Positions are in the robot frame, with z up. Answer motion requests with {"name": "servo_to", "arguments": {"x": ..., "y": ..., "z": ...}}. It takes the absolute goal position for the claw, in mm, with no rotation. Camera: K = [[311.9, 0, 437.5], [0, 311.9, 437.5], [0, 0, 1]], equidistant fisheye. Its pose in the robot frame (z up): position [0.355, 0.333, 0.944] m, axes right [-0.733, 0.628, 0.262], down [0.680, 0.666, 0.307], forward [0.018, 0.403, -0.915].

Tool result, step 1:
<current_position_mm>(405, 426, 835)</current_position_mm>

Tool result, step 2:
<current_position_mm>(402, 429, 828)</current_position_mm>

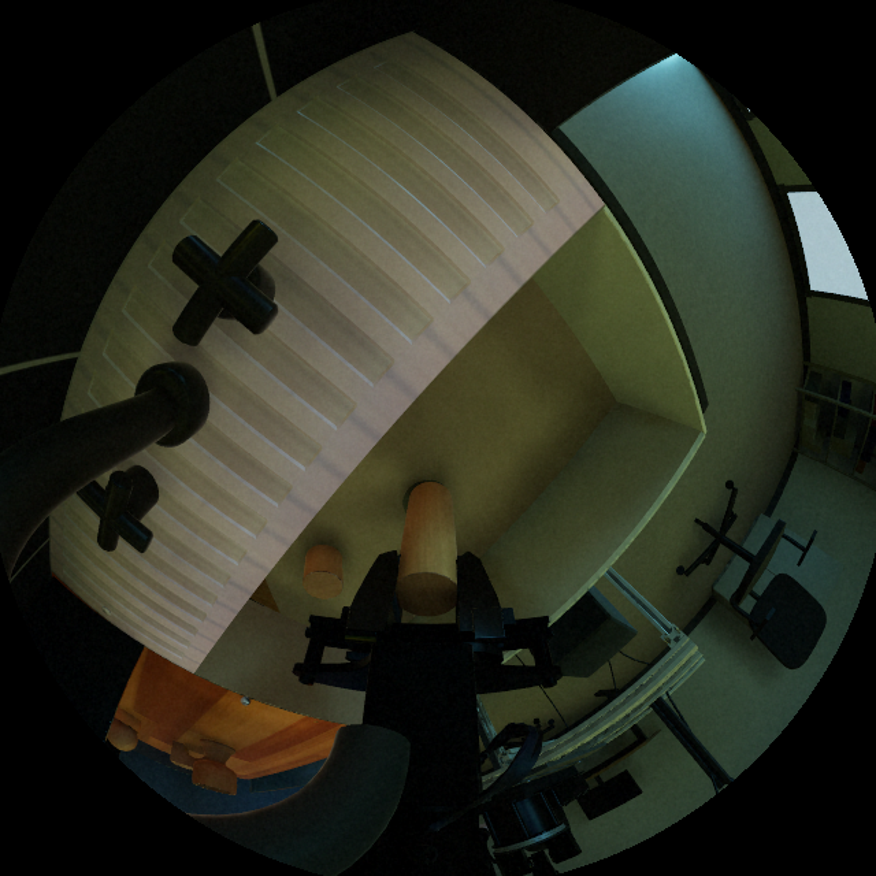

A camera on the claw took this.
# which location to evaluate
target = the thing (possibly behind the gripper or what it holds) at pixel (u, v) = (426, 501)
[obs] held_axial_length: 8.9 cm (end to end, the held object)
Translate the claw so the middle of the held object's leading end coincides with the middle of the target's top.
{"name": "servo_to", "arguments": {"x": 407, "y": 434, "z": 817}}
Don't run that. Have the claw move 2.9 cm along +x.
{"name": "servo_to", "arguments": {"x": 431, "y": 429, "z": 828}}
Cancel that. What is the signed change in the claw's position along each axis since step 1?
(-3, 3, -7)
